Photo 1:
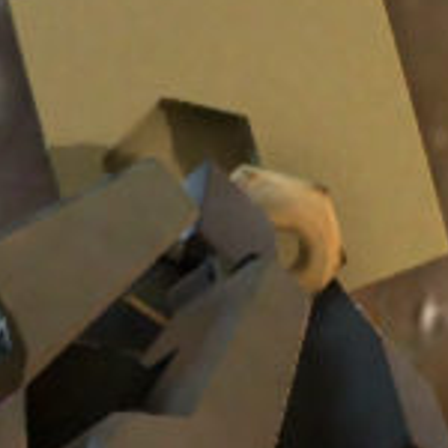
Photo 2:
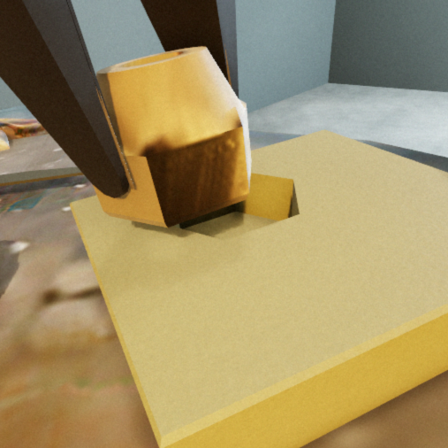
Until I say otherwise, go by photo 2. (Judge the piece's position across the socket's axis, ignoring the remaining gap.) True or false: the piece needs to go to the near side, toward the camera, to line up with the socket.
False
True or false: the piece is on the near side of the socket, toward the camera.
True
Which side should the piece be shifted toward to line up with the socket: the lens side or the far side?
the far side
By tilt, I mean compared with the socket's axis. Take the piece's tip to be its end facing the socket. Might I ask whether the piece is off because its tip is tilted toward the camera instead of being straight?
Yes
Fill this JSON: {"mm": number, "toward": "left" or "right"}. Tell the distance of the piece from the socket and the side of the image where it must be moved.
{"mm": 8.8, "toward": "right"}
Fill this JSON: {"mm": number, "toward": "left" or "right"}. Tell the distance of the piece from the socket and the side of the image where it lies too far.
{"mm": 8.8, "toward": "left"}
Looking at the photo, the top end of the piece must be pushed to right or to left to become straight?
right
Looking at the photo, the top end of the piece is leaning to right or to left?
left
